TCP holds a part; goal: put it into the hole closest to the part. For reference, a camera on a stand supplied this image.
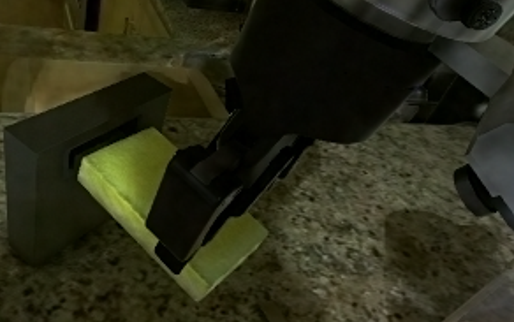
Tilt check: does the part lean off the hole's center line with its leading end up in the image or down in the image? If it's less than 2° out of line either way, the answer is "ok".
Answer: Up

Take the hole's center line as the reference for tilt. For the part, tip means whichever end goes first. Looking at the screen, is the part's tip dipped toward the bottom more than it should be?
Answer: No

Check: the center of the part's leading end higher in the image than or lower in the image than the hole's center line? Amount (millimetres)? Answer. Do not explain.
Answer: Higher, 1.3 mm

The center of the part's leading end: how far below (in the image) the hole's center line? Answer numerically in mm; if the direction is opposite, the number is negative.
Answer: -1.3

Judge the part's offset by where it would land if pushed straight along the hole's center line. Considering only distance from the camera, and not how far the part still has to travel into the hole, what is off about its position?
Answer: It is too close to the camera

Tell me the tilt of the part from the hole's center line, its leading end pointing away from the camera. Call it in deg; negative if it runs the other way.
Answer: -4

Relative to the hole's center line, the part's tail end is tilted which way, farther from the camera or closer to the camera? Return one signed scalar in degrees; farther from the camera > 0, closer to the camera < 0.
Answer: 4
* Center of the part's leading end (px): (115, 150)
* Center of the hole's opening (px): (104, 144)
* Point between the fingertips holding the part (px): (196, 238)
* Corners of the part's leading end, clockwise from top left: (80, 156), (151, 124), (143, 144), (75, 178)
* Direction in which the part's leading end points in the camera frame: [-0.69, -0.66, 0.29]
